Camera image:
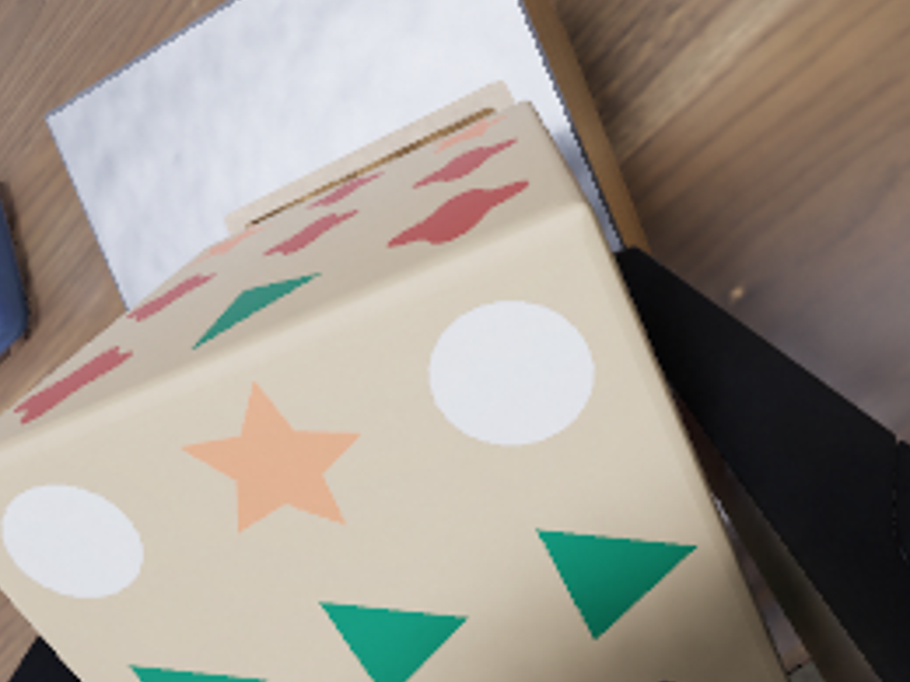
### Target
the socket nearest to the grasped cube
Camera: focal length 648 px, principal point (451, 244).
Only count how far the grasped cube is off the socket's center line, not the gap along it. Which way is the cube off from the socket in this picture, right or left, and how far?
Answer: Right, 9.7 mm
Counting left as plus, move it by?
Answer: 9.7 mm
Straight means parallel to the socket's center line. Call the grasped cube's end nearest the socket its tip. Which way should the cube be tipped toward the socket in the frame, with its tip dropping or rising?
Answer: dropping
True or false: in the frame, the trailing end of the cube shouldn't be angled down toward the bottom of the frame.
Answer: True
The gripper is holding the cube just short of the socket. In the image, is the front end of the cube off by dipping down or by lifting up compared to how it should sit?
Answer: up
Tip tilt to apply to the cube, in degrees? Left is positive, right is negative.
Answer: -13°
